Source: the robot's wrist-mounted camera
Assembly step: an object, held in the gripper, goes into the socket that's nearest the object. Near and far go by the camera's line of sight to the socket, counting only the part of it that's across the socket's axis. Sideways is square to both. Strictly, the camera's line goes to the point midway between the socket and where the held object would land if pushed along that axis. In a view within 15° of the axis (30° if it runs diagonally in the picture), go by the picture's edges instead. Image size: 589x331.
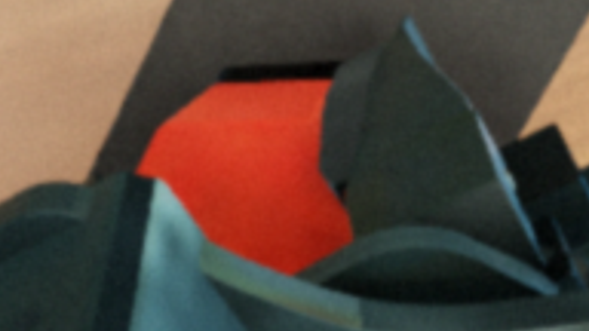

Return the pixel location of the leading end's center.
(285, 188)
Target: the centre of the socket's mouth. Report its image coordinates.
(293, 165)
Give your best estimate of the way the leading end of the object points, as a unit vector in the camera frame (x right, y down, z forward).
[0.11, -0.20, 0.97]
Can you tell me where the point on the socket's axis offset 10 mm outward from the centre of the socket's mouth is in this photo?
(285, 184)
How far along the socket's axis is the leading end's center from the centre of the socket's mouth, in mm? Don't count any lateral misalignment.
11 mm
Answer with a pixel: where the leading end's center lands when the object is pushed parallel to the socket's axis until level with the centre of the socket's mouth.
(293, 166)
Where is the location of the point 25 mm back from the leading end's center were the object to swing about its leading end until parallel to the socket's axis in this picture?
(260, 250)
